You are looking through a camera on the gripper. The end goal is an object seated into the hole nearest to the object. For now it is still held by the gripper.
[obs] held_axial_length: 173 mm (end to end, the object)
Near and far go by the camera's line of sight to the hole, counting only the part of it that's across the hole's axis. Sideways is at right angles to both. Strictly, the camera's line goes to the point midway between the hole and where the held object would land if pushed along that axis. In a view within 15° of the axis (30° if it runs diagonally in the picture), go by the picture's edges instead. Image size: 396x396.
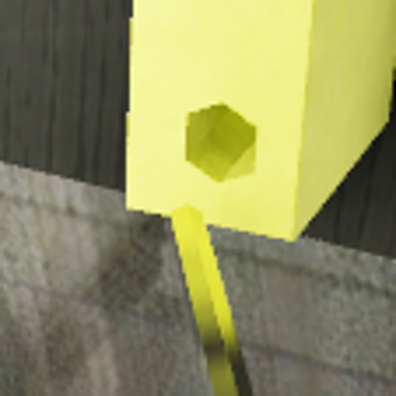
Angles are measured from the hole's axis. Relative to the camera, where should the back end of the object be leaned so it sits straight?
Away from the camera
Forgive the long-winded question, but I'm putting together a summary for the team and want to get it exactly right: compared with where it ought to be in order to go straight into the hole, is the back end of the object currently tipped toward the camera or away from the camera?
Toward
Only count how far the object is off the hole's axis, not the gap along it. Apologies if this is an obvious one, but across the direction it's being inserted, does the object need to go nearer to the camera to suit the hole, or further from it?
nearer
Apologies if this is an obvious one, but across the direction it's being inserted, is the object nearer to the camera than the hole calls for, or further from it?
further
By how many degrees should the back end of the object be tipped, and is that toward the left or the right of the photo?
15°, toward the left.
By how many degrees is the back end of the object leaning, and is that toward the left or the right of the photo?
15°, toward the right.
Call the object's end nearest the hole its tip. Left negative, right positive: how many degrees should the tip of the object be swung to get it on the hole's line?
15°
